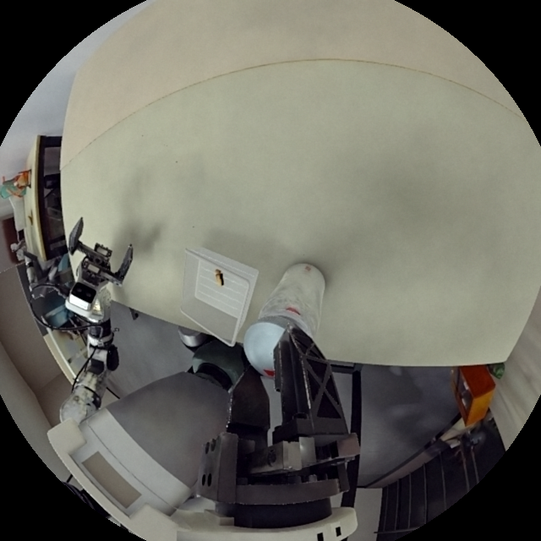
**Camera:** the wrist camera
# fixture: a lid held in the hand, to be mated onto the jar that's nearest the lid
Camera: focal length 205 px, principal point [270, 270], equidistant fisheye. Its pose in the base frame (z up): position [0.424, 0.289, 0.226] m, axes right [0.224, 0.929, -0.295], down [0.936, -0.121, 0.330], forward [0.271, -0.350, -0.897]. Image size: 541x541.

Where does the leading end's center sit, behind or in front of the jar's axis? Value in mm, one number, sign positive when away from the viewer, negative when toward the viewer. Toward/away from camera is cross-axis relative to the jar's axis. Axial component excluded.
2
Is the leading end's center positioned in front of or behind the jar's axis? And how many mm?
Behind, 2 mm
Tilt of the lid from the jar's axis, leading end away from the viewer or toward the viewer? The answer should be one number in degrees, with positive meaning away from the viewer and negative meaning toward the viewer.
5
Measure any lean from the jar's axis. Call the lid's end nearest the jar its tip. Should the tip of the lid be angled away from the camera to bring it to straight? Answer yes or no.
no
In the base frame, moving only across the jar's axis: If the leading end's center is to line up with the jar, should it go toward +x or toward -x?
-x
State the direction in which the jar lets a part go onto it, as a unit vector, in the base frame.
[0.00, 0.00, -1.00]
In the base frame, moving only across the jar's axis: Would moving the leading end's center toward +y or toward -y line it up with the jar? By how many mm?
+y, 1 mm
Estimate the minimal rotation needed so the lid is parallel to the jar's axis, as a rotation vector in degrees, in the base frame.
[-11, 12, 0]
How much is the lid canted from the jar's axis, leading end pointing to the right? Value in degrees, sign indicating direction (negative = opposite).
15
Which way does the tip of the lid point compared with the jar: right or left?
Right
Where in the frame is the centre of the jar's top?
[281, 339]
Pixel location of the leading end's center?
[277, 347]
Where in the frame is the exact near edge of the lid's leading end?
[290, 320]
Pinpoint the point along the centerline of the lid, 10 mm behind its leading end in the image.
[271, 354]
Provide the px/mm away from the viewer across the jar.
1.0
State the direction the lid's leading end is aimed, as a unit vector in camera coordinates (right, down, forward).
[0.50, -0.15, 0.85]
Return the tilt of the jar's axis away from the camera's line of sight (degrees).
41°
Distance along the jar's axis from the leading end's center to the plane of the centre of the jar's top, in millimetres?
7 mm
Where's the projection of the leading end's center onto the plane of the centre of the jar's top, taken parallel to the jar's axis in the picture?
[280, 341]
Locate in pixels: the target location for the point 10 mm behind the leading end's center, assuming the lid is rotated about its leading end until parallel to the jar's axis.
[273, 356]
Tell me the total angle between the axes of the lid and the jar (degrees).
16°
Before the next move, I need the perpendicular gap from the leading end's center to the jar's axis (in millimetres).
2 mm
